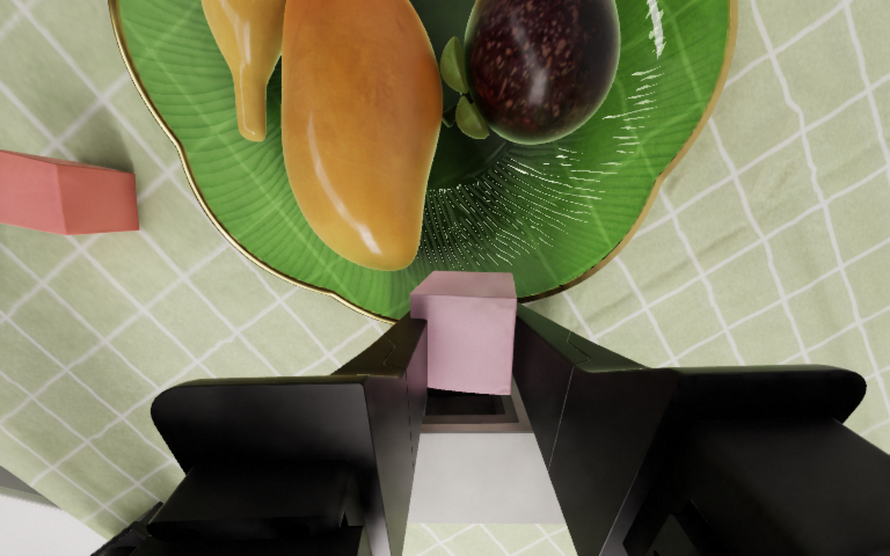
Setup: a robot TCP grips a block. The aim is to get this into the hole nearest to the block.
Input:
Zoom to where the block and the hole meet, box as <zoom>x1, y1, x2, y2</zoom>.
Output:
<zoom>330, 200, 630, 500</zoom>
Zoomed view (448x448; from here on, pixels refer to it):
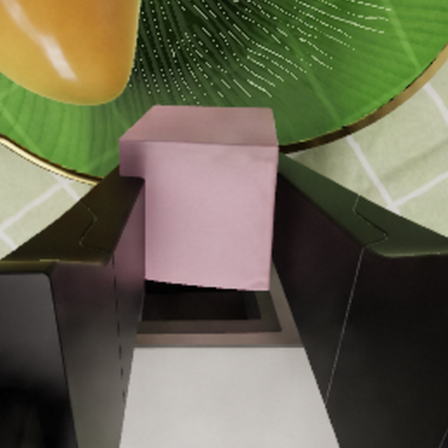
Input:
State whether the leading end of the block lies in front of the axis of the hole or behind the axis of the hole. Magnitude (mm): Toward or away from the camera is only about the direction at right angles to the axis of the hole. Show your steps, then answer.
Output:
Leading end at (203, 245), hole at (193, 277)
Gap along the axis ≈ 18.3 mm
Pushed straight in, it lands at (204, 304)
Its miss has a component of 26.8 px toward the viewer
Scale that way ≈ 2.28 px/mm
Offset = 26.8 / 2.28 = 11.8 mm
So: in front, 11.8 mm
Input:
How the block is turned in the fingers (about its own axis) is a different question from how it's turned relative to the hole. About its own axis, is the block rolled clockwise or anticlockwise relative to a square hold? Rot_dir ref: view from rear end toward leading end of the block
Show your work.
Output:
Across its leading end, its midline runs from (143, 238) to (267, 251)
Square in the fingers, that would run from (140, 247) to (265, 242)
So it's rolled about 14° clockwise
So: clockwise
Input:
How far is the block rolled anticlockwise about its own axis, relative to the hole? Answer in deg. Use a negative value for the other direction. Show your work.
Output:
Across its leading end, its midline runs from (143, 238) to (267, 251)
Matched to the hole, that would run from (141, 245) to (266, 244)
So it's rolled about 11° clockwise
So: -11
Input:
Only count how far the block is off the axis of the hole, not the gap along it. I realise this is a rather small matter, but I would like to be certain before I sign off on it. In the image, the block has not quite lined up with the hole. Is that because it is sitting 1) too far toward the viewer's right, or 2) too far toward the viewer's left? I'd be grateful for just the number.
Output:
1
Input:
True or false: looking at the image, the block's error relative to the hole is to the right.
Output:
True
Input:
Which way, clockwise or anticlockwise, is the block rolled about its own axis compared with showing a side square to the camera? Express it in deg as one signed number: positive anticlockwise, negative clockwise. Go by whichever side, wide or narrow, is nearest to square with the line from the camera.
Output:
-8
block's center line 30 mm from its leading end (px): (203, 136)
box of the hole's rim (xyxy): [129, 244, 262, 321]
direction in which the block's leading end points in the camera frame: [0.02, 0.97, 0.24]
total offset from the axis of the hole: 12.1 mm
